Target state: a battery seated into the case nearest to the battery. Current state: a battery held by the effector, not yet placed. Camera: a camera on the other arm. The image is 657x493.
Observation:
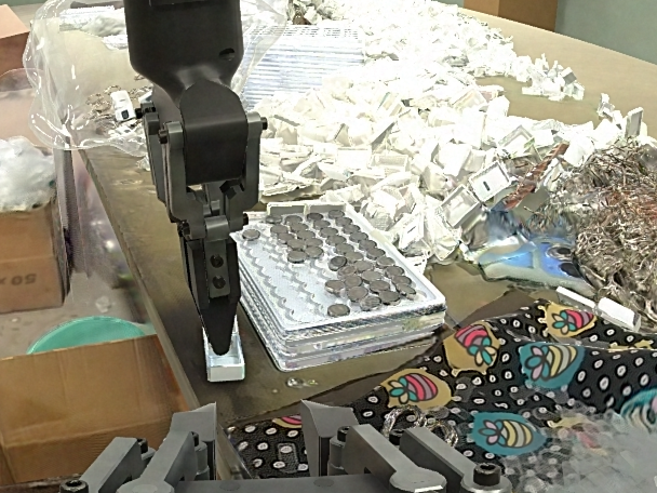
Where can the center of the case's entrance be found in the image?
[223, 350]
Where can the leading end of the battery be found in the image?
[222, 348]
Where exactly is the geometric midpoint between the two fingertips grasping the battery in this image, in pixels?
[219, 351]
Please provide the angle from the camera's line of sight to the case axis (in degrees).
54.3 degrees
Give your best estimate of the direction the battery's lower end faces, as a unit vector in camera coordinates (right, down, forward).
[0.11, 0.91, 0.39]
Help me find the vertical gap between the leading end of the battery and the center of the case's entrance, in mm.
3 mm
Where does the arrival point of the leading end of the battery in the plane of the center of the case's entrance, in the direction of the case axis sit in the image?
[222, 353]
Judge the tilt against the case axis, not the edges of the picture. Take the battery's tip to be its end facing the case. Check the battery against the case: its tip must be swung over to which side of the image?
Left
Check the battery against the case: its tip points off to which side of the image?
Right
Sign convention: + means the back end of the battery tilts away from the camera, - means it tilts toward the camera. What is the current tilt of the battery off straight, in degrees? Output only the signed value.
+7.1
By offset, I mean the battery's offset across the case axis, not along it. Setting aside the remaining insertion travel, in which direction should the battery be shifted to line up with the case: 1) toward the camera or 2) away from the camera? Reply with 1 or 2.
2
